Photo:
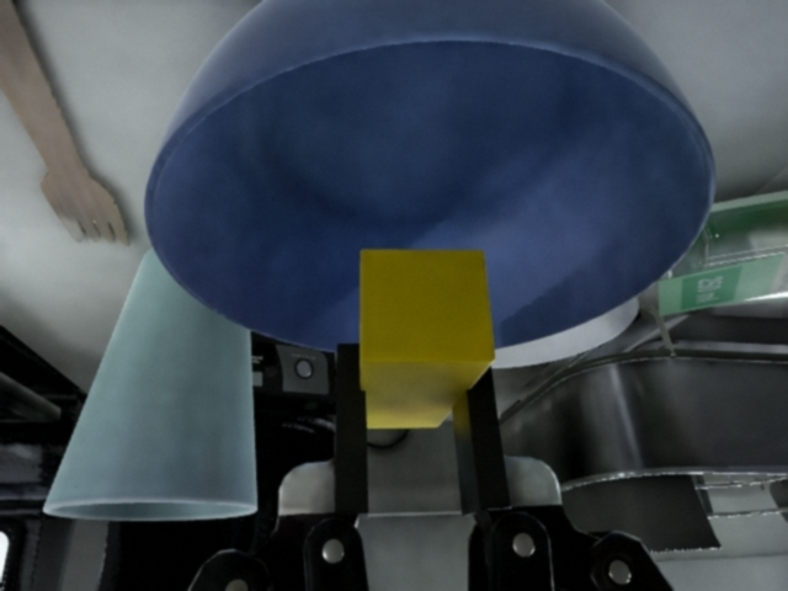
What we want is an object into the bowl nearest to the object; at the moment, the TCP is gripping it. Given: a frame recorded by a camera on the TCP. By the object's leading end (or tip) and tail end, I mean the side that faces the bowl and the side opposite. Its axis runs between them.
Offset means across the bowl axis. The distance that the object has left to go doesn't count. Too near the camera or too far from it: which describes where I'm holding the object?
Too near the camera.
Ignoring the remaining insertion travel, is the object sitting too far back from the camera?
No.
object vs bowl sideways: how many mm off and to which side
6.1 mm, left
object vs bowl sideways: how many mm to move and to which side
6.1 mm, right
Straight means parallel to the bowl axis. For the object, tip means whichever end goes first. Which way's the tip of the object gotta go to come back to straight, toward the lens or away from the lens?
Away
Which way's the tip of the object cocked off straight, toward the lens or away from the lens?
Toward
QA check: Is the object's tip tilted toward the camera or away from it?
The tip is tilted 4° toward the camera.
